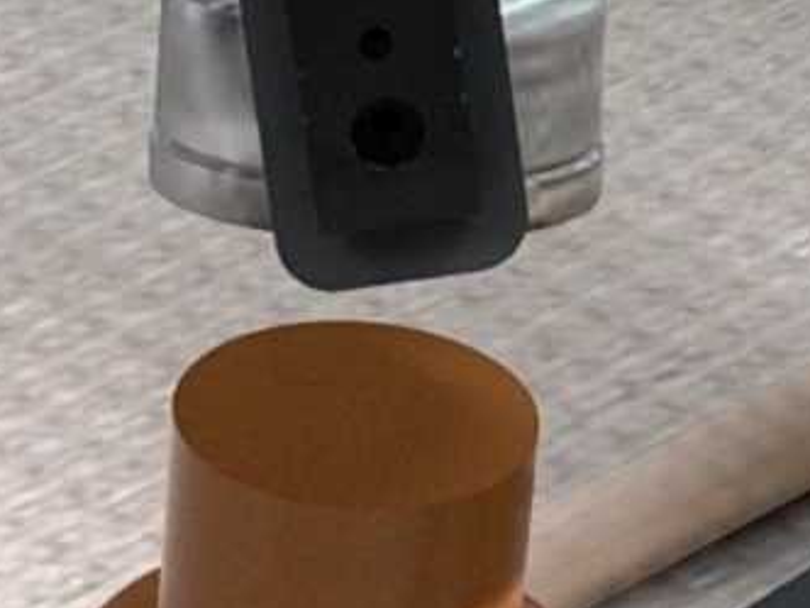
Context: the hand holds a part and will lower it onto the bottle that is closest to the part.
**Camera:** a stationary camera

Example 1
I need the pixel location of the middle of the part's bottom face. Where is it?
[375, 186]
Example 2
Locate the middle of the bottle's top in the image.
[355, 412]
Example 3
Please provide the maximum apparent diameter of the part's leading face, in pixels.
454 px
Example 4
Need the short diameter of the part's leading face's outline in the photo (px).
111 px
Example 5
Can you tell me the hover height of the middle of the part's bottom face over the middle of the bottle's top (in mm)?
26 mm
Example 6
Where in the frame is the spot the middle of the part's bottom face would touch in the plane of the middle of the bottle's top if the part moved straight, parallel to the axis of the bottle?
[358, 435]
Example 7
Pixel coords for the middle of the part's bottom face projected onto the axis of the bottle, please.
[372, 164]
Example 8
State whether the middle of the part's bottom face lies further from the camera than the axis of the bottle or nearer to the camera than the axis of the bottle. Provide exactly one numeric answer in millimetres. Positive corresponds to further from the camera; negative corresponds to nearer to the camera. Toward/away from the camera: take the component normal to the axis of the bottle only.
-4
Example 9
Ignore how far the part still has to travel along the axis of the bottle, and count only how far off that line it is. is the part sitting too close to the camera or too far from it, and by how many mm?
too close to the camera, 4 mm
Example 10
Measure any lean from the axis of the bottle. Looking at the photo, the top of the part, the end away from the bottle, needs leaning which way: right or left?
right
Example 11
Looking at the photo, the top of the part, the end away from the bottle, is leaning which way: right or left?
left
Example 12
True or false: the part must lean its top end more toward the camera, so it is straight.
True
